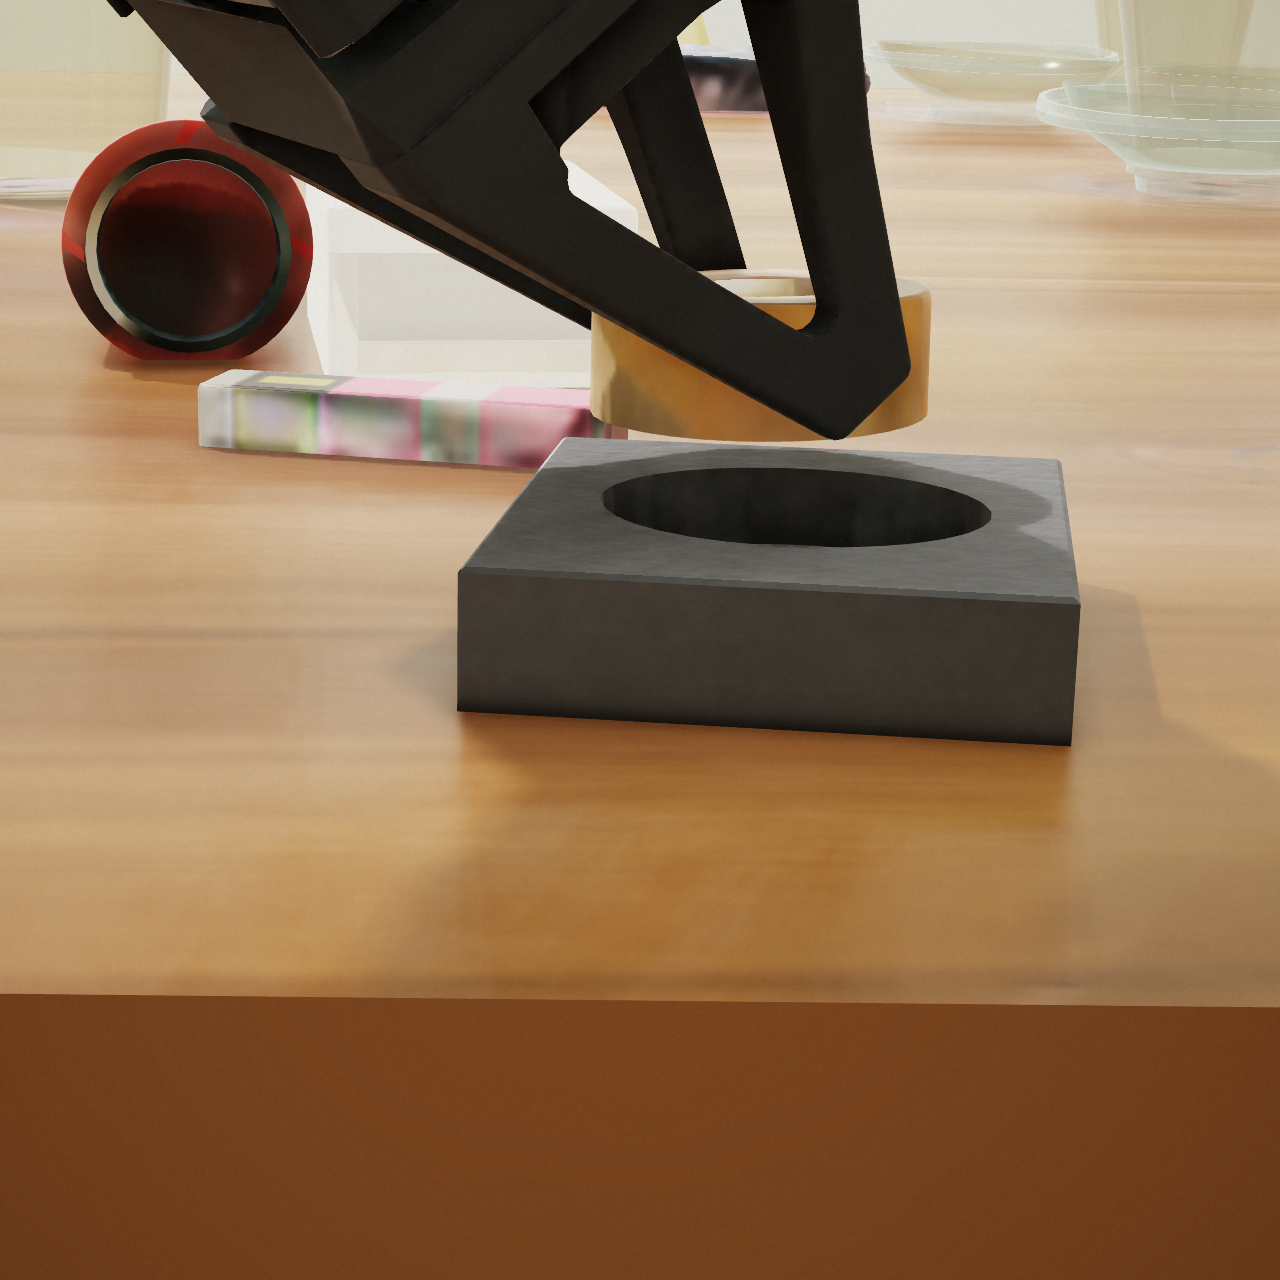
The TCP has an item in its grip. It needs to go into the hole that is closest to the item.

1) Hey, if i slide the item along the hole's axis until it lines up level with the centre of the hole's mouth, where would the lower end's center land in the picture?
[755, 472]
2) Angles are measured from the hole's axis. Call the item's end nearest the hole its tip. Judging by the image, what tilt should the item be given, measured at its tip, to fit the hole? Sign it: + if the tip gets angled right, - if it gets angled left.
-2°
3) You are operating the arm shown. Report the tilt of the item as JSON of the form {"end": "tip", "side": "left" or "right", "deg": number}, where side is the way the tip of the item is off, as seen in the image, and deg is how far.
{"end": "tip", "side": "right", "deg": 2}
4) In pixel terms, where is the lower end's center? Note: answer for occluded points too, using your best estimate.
[758, 411]
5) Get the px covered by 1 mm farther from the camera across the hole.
1.6
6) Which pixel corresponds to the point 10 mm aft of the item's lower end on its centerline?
[758, 339]
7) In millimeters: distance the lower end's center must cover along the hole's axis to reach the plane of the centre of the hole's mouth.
8.6 mm
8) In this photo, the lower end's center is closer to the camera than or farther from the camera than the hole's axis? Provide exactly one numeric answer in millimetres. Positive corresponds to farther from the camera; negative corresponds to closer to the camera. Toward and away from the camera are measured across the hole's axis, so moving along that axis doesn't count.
20.0
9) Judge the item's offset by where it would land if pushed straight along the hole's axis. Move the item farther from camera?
No
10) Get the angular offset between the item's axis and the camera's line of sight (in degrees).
79
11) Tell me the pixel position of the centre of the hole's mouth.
[794, 504]
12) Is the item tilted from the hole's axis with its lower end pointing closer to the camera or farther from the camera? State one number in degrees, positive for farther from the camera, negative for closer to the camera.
1
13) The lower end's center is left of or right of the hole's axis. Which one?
left
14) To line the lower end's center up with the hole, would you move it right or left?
right
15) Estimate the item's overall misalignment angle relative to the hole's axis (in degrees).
2
